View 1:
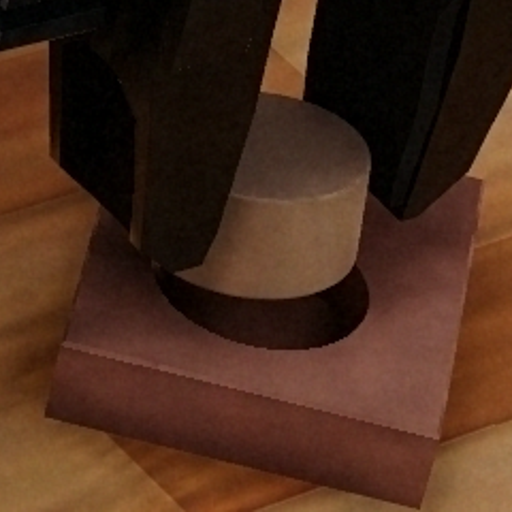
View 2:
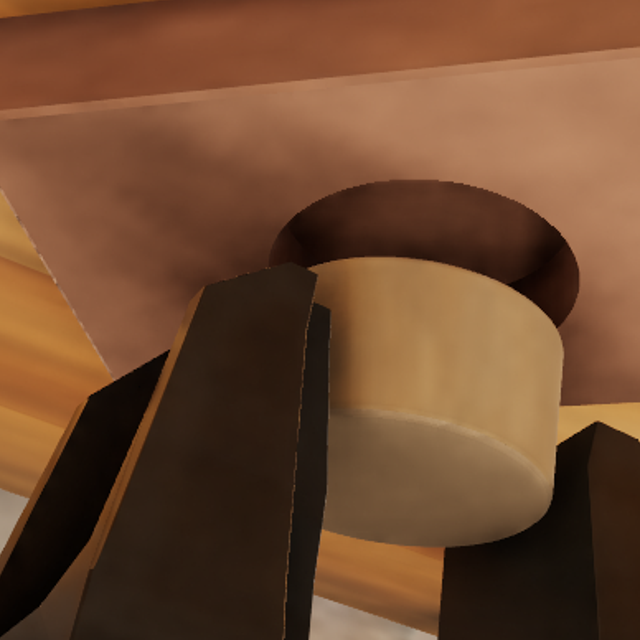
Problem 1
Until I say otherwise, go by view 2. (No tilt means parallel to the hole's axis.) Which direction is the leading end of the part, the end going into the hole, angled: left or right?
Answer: right

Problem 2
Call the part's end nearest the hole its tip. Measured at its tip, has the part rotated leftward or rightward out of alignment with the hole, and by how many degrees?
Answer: Rightward, 4°

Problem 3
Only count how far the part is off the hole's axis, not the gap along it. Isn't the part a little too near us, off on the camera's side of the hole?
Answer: No

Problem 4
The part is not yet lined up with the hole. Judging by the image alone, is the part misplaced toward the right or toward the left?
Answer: Toward the left

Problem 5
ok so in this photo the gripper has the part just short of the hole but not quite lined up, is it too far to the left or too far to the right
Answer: too far to the left

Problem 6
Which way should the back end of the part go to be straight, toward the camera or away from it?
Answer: Toward the camera, by 6°.
